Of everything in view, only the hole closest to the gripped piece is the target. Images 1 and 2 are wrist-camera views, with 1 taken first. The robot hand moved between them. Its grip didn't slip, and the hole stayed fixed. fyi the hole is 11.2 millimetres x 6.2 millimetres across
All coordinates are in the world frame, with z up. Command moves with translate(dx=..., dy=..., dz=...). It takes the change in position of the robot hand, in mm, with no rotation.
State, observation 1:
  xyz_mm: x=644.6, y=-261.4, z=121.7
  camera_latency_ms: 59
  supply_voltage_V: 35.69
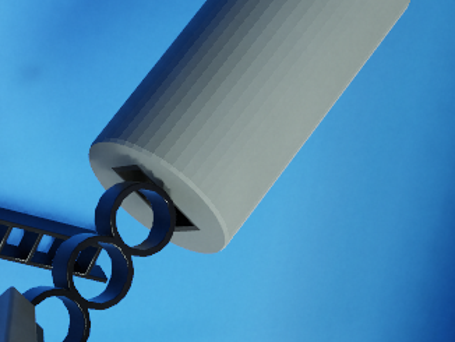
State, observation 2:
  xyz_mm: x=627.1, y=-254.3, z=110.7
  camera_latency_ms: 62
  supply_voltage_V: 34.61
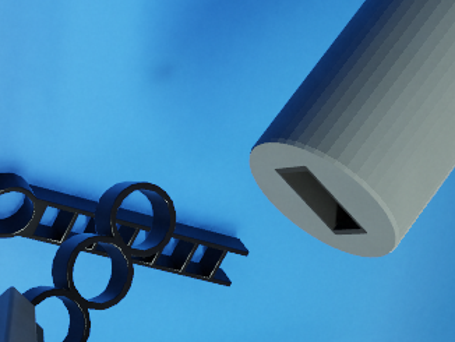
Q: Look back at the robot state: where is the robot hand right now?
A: x=627.1, y=-254.3, z=110.7
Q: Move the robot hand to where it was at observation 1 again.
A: translate(dx=17.5, dy=-7.1, dz=11.0)
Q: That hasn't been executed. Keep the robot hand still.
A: translate(dx=0.0, dy=0.0, dz=0.0)
